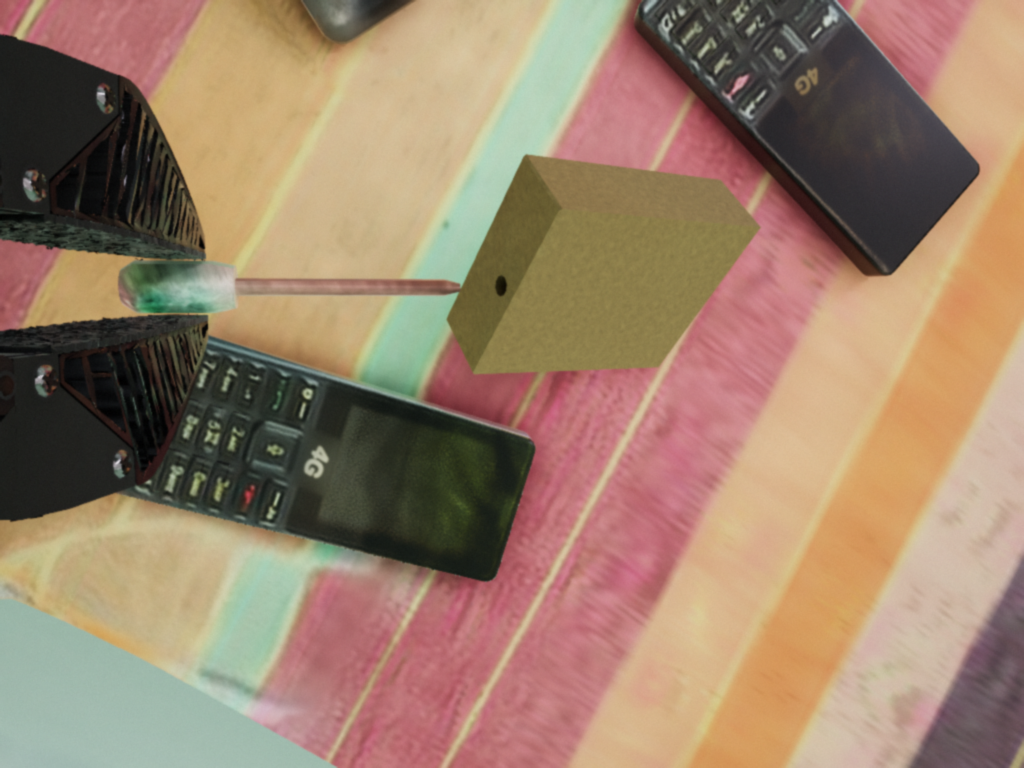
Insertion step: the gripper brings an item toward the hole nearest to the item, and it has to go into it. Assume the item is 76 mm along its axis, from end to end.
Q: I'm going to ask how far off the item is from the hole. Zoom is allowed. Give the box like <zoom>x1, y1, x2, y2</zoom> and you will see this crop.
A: <zoom>330, 220, 570, 460</zoom>
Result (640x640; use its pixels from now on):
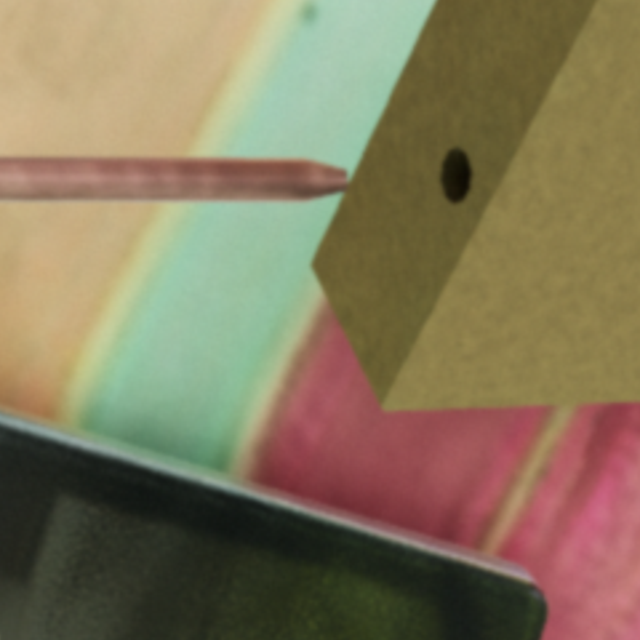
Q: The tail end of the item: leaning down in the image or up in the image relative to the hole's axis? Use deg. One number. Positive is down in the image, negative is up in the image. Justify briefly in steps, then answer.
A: Leading end at (346, 180)
20 mm back along its center line: (122, 179)
If it were straight, that would be at (143, 174)
The difference has a component of 5.7 px down in the image
At about 11.58 px/mm, that's 5.7 / 11.58 = 0.5 mm
Its tail end leans asin(0.5 / 20) = 1° that way, so its leading end points up in the image
=> 1
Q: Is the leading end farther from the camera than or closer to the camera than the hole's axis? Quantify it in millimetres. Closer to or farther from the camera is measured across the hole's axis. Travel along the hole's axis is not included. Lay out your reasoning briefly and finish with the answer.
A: Leading end at (346, 180), hole at (455, 175)
Gap along the axis ≈ 6.6 mm
Pushed straight in, it lands at (409, 182)
Its miss has a component of 46.6 px farther from the camera
Scale that way ≈ 5.89 px/mm
Offset = 46.6 / 5.89 = 7.9 mm
=> Farther, 7.9 mm
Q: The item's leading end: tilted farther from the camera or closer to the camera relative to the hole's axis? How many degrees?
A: Closer, 22 degrees
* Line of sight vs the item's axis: 82 degrees
